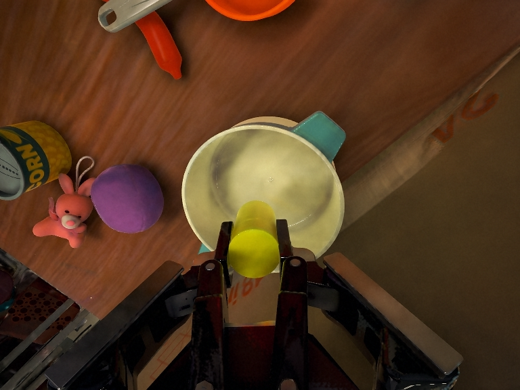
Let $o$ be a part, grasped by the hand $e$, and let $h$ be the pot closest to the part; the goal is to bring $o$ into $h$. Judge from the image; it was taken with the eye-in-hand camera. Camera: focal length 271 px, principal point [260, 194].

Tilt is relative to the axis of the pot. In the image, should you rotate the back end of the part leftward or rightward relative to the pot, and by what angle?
Leftward, 6°
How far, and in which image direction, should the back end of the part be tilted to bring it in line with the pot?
6° to the left
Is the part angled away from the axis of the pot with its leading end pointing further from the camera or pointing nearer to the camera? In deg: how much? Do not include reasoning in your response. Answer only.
further, 14°
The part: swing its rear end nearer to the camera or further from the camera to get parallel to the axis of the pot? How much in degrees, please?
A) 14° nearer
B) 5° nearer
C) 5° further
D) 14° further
D
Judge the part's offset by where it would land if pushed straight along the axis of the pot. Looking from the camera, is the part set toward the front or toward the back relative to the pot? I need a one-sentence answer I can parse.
It is set toward the back.
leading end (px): [256, 219]
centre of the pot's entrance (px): [258, 208]
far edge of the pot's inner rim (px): [236, 264]
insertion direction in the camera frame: [0.19, -0.42, 0.89]
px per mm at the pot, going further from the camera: 1.1
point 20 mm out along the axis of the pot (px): [253, 222]
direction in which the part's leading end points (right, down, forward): [0.01, -0.25, 0.97]
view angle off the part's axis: 19°
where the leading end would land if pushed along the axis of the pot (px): [257, 216]
